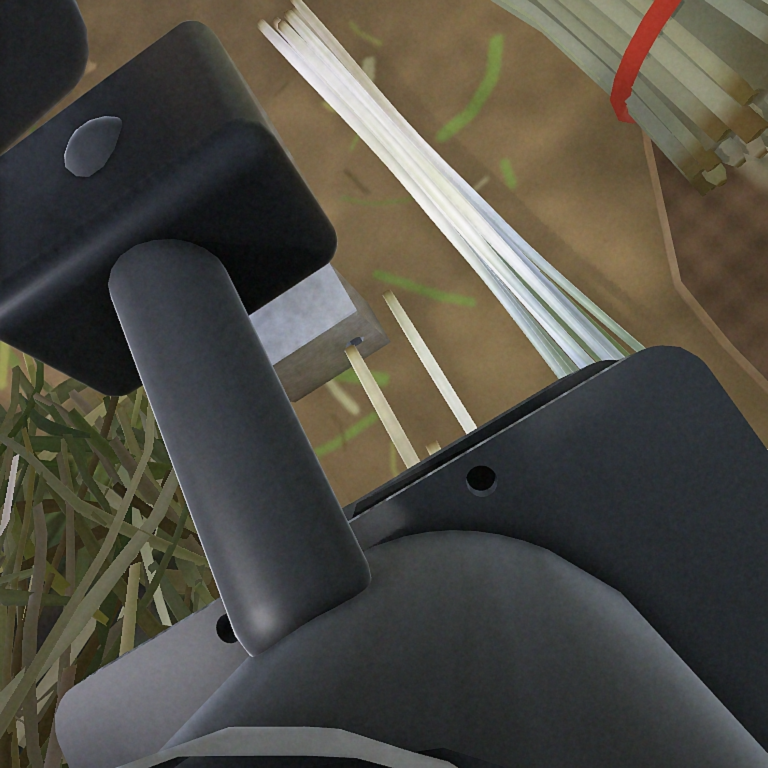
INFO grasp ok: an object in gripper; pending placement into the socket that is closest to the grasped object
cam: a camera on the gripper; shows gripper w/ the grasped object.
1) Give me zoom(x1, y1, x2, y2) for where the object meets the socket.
zoom(330, 330, 430, 430)
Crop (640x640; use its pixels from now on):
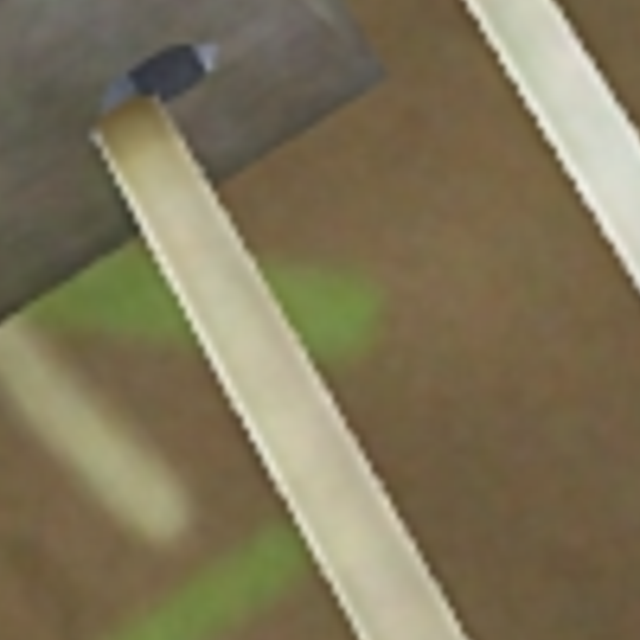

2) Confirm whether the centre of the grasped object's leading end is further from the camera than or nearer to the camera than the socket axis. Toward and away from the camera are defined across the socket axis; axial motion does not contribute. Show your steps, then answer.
Leading end at [123, 113], socket at [159, 80]
Gap along the axis ≈ 2.3 mm
Pushed straight in, it lands at [104, 79]
Its miss has a component of 28.0 px nearer to the camera
Scale that way ≈ 6.27 px/mm
Offset = 28.0 / 6.27 = 4.5 mm
Answer: nearer

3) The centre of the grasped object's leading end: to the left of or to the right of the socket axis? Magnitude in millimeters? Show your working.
Leading end at [123, 113], socket at [159, 80]
Gap along the axis ≈ 2.3 mm
Pushed straight in, it lands at [104, 79]
Its miss has a component of 47.8 px to the left
Scale that way ≈ 17.83 px/mm
Offset = 47.8 / 17.83 = 2.7 mm
Answer: left, 2.7 mm

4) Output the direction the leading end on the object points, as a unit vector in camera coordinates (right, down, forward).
[-0.49, -0.84, 0.24]

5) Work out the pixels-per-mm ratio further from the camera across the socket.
6.1

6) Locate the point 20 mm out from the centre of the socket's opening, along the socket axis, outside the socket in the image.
[327, 377]

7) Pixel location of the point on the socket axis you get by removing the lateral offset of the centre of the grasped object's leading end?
[178, 113]
